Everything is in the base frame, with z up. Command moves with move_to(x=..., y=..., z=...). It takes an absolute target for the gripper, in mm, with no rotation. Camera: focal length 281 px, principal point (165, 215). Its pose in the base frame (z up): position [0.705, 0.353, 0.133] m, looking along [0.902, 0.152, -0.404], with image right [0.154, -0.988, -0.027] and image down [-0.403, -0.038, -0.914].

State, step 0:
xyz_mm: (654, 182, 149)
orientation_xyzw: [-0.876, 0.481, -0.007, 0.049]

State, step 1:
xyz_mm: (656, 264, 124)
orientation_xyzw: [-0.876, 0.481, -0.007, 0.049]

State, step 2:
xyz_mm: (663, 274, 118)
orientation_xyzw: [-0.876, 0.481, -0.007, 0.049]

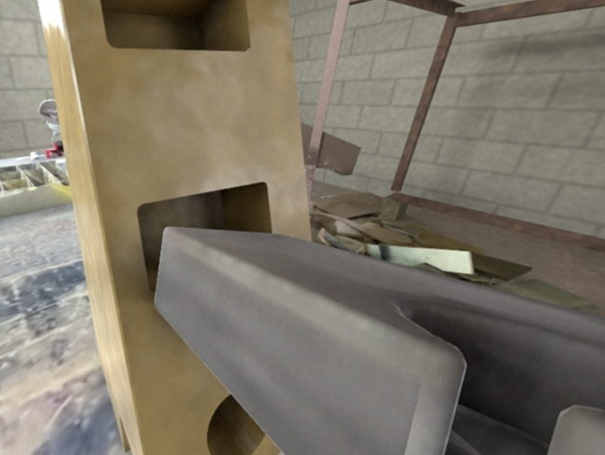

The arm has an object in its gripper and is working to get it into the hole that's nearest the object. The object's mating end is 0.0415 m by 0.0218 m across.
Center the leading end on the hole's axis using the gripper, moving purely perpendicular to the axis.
move_to(x=666, y=275, z=127)
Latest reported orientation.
[-0.876, 0.481, -0.007, 0.049]
